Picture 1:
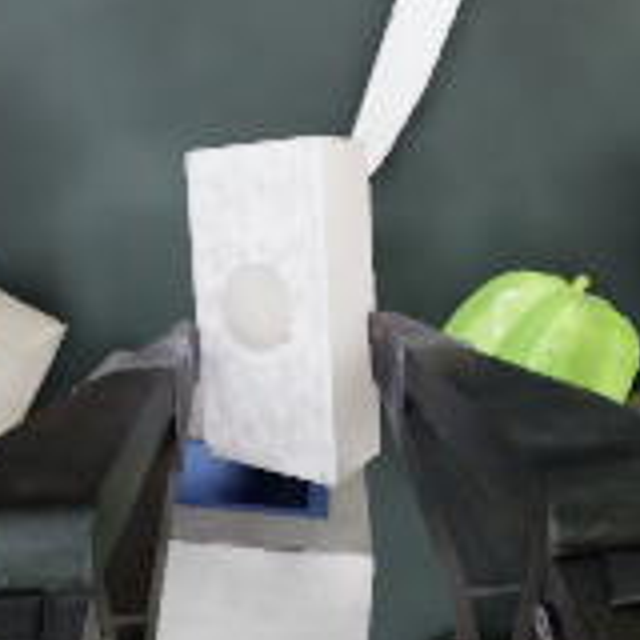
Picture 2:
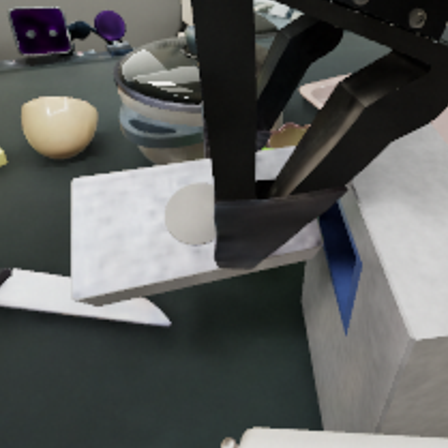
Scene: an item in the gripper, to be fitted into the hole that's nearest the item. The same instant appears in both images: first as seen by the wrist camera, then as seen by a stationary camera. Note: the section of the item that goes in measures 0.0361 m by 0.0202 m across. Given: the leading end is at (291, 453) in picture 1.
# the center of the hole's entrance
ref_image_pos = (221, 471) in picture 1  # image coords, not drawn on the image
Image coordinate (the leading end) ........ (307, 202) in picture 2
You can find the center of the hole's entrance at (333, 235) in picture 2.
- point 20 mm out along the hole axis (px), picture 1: (224, 391)
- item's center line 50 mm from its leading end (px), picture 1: (279, 240)
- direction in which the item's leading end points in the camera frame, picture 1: [0.06, 1.00, 0.08]
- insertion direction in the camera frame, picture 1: [-0.04, 0.99, 0.16]
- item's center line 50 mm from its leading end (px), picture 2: (157, 230)
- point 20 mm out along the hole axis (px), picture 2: (272, 240)
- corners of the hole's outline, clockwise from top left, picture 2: (325, 165), (356, 258), (343, 317), (318, 220)
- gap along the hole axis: 6.1 mm
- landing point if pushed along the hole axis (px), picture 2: (324, 201)
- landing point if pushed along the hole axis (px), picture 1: (290, 478)
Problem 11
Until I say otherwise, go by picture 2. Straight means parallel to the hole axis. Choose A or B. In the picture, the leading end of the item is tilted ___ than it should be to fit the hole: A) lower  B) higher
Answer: B
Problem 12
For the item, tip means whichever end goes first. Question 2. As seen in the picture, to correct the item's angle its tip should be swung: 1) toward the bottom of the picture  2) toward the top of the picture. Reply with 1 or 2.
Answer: 1
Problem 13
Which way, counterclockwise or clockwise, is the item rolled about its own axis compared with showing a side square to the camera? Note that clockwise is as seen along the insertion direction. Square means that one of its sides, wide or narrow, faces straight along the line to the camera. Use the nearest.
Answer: counterclockwise
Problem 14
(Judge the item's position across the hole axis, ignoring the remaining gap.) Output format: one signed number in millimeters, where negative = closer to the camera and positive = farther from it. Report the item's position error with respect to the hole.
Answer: 11.6
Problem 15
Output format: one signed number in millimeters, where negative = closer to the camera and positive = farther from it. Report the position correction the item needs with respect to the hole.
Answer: -11.6
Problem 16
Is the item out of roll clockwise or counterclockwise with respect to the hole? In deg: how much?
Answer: clockwise, 31°
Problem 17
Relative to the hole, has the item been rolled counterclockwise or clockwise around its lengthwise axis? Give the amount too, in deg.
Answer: clockwise, 31°
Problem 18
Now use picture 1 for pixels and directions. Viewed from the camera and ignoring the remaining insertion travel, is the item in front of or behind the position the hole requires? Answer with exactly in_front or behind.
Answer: in_front
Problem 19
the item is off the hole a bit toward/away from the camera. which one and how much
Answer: toward, 1.9 mm
